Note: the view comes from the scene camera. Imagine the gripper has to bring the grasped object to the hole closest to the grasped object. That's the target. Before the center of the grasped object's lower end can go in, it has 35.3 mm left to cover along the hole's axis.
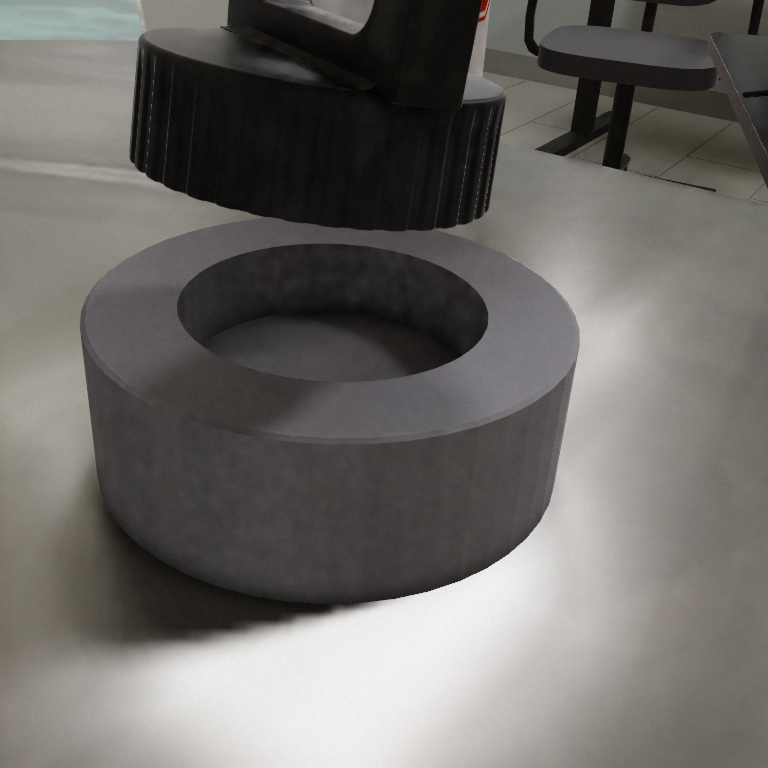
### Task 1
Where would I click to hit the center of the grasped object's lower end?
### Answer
[312, 177]
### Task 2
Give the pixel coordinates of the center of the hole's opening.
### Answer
[334, 303]
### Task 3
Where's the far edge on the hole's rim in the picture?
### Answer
[334, 243]
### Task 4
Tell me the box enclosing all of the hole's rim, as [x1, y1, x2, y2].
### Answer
[176, 243, 488, 381]
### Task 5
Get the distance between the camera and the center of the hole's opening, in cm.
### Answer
22.2 cm
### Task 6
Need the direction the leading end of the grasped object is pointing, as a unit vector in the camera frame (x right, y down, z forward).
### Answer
[-0.15, 0.90, 0.42]
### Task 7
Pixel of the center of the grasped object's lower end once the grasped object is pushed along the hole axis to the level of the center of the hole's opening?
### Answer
[309, 338]
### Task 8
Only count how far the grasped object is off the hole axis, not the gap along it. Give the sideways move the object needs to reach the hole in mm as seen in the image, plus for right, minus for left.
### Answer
+5.2 mm
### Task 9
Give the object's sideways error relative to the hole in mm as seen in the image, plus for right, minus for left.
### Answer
-5.2 mm
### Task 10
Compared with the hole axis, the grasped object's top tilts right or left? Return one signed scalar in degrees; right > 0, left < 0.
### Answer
5.9
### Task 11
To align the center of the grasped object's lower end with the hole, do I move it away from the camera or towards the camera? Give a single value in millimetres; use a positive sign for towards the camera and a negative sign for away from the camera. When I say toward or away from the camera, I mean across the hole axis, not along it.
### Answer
-16.9
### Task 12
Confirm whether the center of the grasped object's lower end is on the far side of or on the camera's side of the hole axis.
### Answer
Camera's side
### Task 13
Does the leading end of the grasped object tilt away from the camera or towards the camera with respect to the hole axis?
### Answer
Towards
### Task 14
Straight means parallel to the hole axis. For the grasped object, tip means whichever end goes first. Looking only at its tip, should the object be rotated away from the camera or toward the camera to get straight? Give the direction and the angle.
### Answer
Away from the camera, 5.5°
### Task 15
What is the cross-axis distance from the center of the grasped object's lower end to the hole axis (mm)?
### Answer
17.7 mm
